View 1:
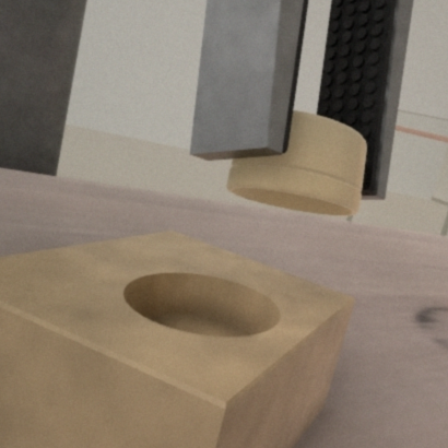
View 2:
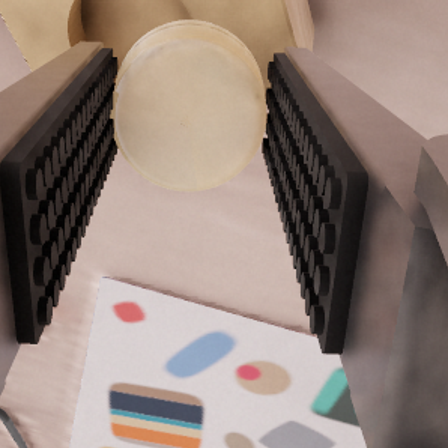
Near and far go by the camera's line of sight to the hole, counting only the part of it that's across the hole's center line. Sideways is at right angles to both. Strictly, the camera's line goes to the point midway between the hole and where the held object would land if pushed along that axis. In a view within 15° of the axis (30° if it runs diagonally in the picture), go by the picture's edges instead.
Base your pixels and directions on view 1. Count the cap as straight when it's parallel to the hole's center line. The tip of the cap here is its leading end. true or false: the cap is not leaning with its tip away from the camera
true
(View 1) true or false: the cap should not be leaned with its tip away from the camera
false
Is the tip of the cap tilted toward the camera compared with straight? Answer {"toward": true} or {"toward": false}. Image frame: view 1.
{"toward": true}
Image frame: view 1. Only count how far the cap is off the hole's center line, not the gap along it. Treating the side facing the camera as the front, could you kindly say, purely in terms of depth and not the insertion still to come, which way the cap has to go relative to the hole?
Toward the front
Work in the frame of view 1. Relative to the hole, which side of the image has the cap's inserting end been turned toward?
Right
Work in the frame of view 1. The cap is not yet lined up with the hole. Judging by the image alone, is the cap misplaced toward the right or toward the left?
Toward the right
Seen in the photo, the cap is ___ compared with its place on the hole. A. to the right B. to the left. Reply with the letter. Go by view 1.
A
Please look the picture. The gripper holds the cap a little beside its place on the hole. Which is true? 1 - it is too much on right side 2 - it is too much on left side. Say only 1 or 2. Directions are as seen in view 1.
1
